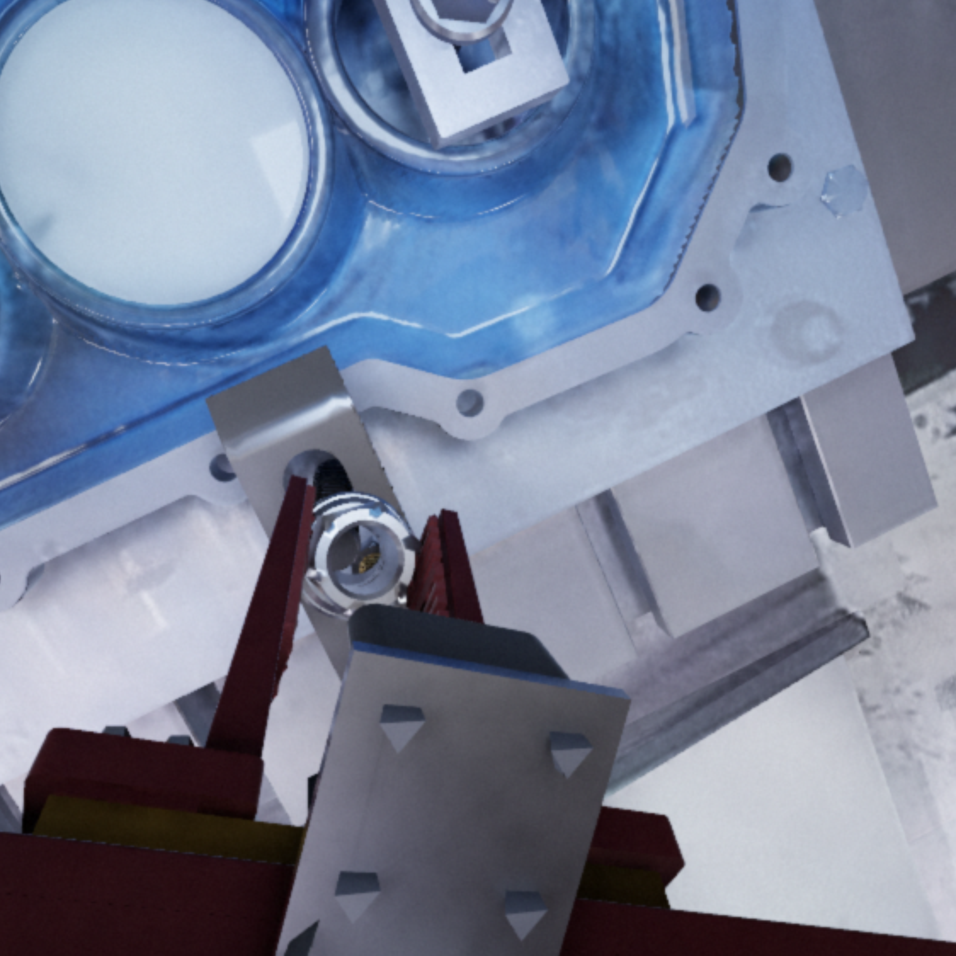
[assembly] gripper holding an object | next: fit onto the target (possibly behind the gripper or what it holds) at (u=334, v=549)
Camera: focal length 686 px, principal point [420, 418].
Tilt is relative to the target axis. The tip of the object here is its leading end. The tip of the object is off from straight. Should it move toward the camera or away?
toward

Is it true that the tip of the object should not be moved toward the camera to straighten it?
No

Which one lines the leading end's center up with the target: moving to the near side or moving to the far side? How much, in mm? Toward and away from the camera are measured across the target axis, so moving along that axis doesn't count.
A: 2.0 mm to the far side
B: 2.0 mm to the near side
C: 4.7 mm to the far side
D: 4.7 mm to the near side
A

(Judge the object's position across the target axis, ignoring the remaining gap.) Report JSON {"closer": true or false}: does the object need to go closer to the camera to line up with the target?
{"closer": false}

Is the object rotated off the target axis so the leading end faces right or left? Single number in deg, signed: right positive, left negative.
-7
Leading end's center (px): [351, 554]
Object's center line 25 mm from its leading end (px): [365, 559]
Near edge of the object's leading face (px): [345, 491]
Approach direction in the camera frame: [-0.13, -0.14, 0.98]
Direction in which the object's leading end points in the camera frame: [-0.23, 0.14, 0.96]
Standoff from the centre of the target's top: 10.9 mm
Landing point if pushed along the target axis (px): [349, 540]
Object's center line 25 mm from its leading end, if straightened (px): [354, 592]
